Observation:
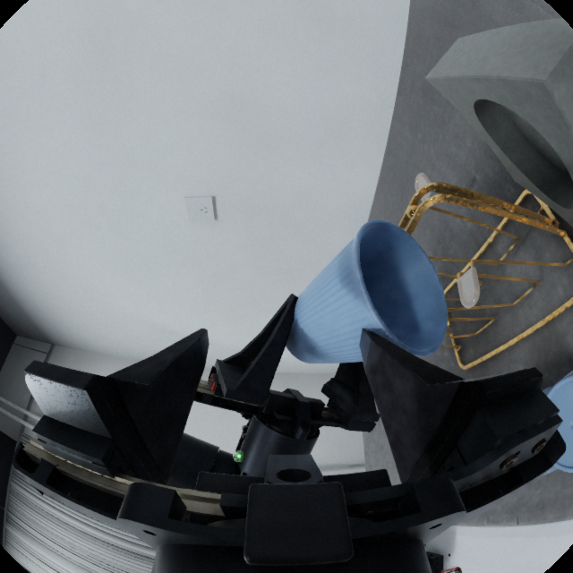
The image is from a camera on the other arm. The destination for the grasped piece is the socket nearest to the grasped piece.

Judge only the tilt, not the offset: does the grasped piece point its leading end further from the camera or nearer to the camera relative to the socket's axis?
Nearer

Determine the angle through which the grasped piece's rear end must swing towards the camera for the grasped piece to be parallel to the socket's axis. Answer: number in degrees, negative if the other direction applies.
12

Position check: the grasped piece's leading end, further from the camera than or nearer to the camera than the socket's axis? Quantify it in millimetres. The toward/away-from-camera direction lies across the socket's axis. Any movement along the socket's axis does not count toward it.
Can't tell exactly from this view: probably between 44 mm nearer and 33 mm nearer. I'd look again from closer, or from another side.

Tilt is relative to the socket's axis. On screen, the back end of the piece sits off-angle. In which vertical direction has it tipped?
Up

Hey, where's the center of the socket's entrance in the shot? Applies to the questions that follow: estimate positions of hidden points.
(525, 153)

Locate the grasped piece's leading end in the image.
(410, 282)

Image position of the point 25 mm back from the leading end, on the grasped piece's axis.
(379, 298)

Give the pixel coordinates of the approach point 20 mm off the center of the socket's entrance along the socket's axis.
(507, 174)

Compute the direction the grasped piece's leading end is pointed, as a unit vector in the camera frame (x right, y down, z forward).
[0.47, -0.38, -0.80]

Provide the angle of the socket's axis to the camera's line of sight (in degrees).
72°

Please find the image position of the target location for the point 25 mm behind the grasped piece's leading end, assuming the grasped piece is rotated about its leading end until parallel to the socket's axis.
(380, 307)

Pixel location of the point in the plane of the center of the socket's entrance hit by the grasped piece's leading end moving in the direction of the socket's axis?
(545, 145)

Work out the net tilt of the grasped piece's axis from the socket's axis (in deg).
16°
